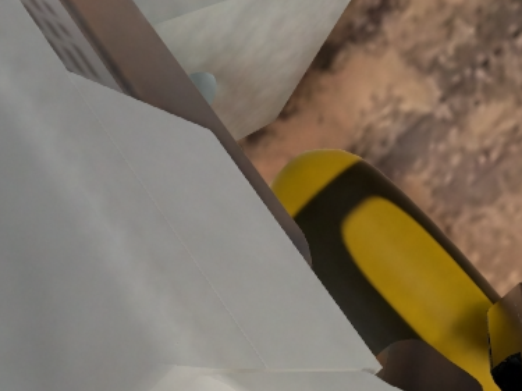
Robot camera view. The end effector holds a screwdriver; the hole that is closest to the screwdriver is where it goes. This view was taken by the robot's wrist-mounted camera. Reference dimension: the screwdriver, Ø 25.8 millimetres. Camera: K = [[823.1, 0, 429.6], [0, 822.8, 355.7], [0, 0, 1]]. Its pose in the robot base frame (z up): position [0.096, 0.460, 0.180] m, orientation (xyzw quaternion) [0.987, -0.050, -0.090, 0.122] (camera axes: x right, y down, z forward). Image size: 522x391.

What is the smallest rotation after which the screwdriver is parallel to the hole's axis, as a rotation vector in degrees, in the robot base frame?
[-1, 0, 1]
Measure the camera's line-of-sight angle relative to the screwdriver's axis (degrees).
79 degrees
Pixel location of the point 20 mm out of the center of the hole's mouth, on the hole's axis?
[241, 222]
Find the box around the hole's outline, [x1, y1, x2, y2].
[91, 72, 216, 189]
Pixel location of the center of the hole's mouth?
[155, 132]
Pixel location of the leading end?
[285, 165]
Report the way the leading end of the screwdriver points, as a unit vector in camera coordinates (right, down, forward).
[-0.68, -0.73, -0.08]
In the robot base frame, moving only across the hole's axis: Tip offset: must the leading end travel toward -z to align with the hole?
No
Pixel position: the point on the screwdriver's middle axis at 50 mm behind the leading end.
[470, 364]
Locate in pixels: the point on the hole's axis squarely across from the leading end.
[221, 200]
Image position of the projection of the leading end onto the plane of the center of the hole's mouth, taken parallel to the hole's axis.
[226, 103]
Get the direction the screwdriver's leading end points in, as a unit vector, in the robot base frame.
[-0.60, 0.80, 0.01]
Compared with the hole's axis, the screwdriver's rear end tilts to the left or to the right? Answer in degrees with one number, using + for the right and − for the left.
-1
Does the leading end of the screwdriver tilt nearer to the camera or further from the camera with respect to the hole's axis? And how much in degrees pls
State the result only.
Nearer, 1 degree
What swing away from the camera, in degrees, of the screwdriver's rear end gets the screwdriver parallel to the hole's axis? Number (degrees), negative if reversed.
-1
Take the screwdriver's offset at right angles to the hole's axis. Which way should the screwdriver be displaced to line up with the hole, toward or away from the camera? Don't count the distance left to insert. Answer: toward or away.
toward
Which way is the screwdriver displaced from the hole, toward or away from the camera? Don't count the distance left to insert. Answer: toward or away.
away
